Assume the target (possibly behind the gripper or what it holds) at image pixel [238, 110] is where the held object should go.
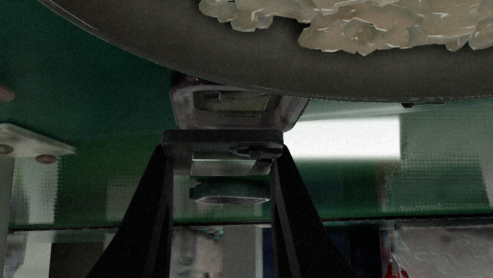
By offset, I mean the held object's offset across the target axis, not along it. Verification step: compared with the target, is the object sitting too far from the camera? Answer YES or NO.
YES
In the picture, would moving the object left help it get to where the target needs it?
No
